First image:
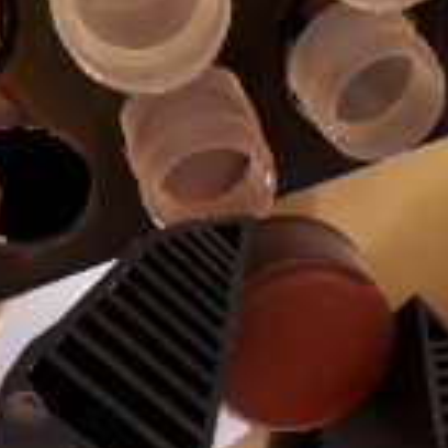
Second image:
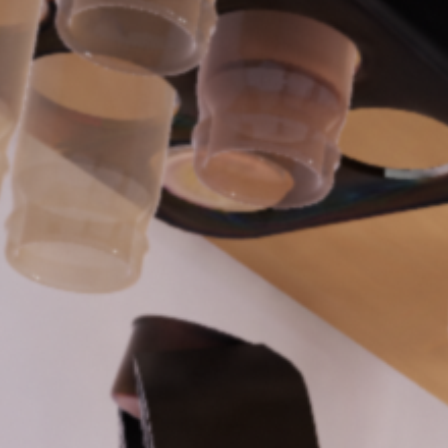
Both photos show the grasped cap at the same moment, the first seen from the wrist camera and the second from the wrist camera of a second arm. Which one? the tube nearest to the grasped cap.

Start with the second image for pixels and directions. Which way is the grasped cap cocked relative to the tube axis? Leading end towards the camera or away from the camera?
Towards
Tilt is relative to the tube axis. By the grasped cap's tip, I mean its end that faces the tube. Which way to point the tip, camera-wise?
Away from the camera.
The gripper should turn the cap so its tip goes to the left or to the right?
So the tip goes to the left.
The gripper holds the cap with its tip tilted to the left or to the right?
The tip is tilted to the right.
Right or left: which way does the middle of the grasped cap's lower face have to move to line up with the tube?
Right
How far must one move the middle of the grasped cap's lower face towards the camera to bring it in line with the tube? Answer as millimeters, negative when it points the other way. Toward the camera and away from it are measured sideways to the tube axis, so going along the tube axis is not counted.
-1.8
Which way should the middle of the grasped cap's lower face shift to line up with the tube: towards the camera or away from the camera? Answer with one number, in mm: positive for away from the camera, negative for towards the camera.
1.8
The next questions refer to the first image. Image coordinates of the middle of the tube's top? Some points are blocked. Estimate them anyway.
(213, 196)
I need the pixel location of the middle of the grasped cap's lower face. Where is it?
(278, 302)
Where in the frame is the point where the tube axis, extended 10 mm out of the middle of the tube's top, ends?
(224, 226)
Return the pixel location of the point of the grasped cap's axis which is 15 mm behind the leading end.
(298, 351)
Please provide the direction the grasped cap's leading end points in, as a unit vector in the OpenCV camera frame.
[-0.16, -0.45, 0.88]
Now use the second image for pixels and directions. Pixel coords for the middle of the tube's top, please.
(262, 179)
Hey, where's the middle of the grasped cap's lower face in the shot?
(216, 347)
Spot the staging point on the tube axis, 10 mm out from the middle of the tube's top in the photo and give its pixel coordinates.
(255, 227)
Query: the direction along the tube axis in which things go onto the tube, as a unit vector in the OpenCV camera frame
[0.06, -0.94, 0.34]
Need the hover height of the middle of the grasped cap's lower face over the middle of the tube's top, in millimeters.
35.7 mm
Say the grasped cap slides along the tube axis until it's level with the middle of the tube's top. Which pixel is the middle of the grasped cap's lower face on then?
(240, 171)
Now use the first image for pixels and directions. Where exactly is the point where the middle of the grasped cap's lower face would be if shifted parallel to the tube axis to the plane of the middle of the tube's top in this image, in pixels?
(230, 181)
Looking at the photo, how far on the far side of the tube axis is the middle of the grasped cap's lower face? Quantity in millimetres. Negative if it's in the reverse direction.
-2.0
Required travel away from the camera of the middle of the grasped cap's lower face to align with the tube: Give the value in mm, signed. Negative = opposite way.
2.0
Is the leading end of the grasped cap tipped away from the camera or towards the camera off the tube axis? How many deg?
Away, 15°
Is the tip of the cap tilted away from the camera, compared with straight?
Yes
